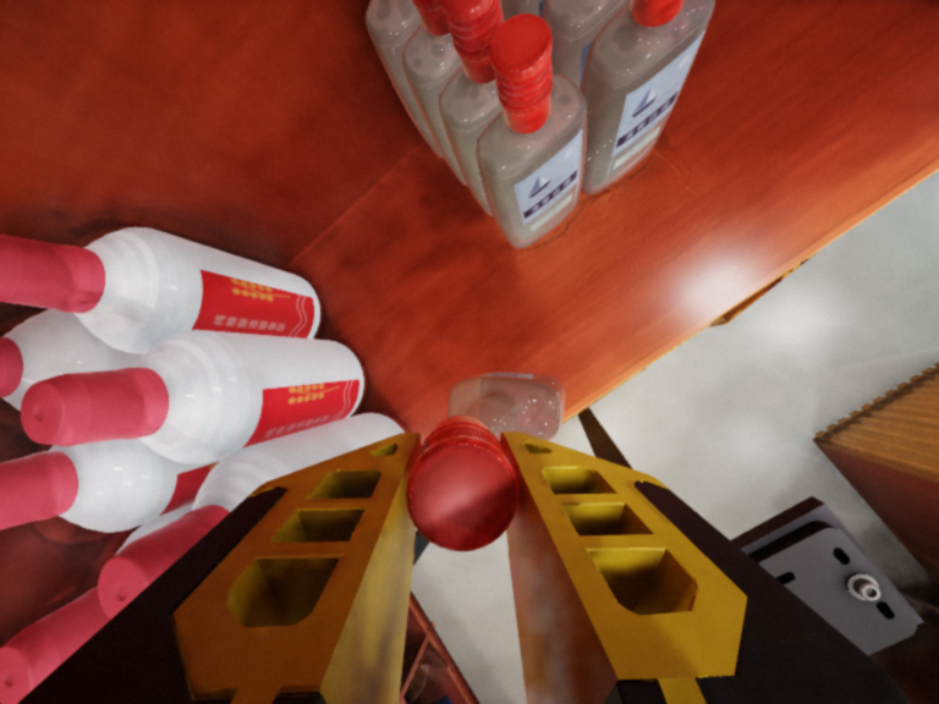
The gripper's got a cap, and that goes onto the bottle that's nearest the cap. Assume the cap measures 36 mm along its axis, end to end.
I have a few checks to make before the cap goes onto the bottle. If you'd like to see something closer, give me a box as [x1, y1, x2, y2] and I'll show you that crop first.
[330, 320, 570, 560]
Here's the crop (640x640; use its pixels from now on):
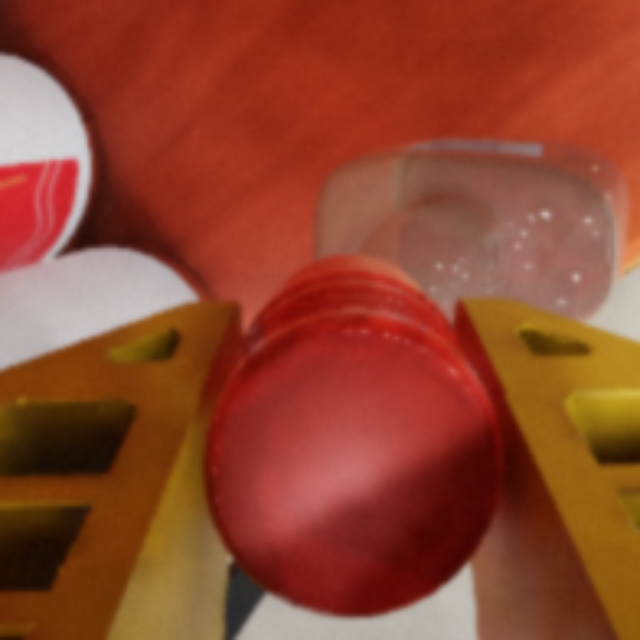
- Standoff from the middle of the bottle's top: 30.9 mm

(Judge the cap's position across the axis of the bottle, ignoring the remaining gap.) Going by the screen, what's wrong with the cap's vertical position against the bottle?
It's low
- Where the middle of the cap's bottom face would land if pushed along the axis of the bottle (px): (404, 292)

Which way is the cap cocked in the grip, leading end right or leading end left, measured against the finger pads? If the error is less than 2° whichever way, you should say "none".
none
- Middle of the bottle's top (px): (415, 279)

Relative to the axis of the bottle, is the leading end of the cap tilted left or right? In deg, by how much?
16° left

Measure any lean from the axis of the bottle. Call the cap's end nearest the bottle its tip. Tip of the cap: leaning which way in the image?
Left
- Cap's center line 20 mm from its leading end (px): (351, 401)
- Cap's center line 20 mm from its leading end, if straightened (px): (292, 402)
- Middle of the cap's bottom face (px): (349, 346)

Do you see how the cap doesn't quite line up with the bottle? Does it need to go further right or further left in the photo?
It needs to go further right.

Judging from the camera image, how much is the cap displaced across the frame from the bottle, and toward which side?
1.6 mm toward the left
